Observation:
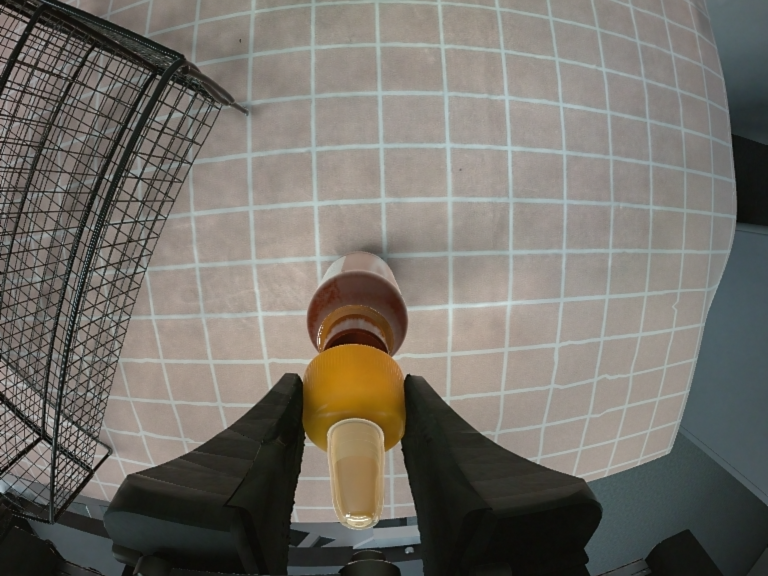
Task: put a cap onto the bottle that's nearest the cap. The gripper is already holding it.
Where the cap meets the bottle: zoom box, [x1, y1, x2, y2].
[210, 256, 530, 576]
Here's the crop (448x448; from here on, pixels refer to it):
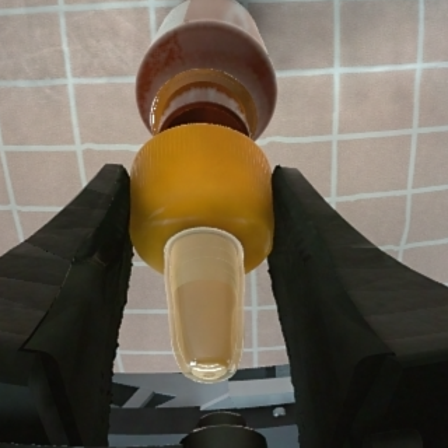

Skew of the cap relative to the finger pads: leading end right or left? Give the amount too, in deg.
0°

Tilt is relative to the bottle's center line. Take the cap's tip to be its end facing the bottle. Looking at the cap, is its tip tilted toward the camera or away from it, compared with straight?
toward

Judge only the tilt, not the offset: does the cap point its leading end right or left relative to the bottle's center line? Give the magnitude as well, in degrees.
Left, 2°

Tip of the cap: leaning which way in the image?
Left

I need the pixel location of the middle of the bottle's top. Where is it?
[203, 145]

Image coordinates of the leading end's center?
[201, 178]

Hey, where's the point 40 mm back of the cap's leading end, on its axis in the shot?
[202, 329]

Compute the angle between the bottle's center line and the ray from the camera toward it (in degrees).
23°

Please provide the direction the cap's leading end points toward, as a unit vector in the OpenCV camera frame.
[-0.06, -0.47, 0.88]

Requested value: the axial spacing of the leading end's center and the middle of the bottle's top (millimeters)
19 mm

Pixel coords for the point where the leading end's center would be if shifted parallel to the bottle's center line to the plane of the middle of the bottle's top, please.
[202, 146]

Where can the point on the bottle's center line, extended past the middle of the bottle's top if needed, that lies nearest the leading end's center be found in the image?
[202, 177]

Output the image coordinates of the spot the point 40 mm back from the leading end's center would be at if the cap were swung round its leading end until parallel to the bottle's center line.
[196, 287]
